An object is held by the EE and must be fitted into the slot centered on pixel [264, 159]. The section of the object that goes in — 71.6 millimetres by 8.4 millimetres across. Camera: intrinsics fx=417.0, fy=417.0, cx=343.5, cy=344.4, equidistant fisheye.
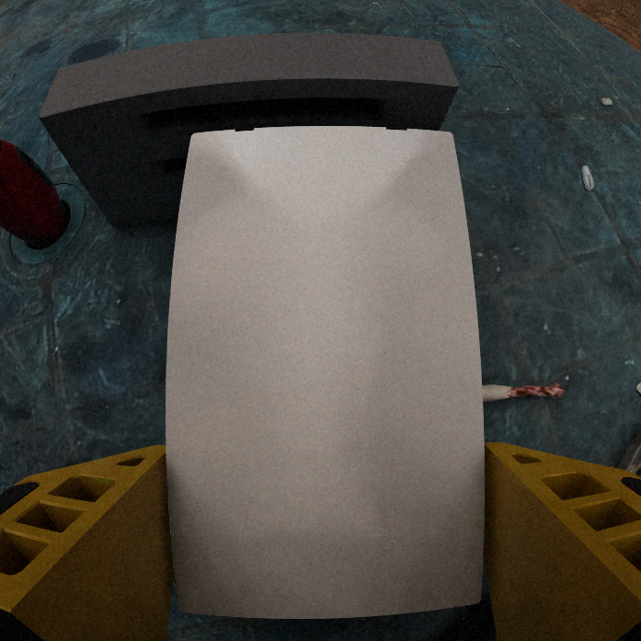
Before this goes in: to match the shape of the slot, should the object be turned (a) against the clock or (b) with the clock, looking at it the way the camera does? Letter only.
b
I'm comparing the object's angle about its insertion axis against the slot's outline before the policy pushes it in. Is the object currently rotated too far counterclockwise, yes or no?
Yes.
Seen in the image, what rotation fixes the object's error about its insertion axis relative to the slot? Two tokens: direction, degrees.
clockwise 4.8
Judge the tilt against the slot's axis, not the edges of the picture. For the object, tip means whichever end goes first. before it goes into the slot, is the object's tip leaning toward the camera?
yes
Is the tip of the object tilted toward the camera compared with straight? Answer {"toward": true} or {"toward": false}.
{"toward": true}
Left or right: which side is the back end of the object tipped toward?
Left
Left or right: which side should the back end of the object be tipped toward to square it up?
Right
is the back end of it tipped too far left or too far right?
left
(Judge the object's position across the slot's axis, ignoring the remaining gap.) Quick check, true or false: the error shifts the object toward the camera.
True
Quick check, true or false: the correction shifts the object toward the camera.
False
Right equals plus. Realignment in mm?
-18 mm
